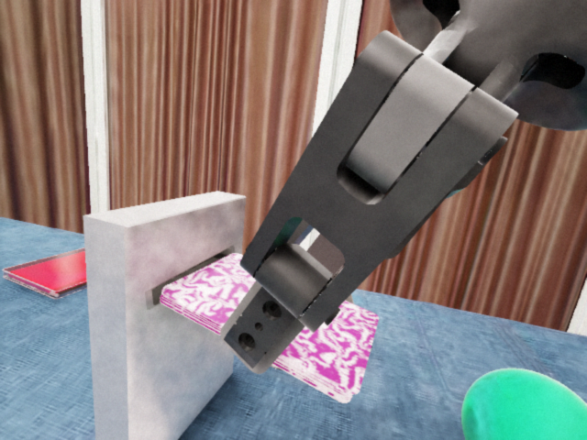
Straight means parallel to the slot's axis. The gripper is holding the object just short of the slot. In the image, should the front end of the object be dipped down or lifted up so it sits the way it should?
down
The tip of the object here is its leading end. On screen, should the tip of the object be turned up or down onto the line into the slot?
down
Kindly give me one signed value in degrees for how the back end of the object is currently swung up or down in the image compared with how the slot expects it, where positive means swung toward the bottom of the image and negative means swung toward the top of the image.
+8.6°
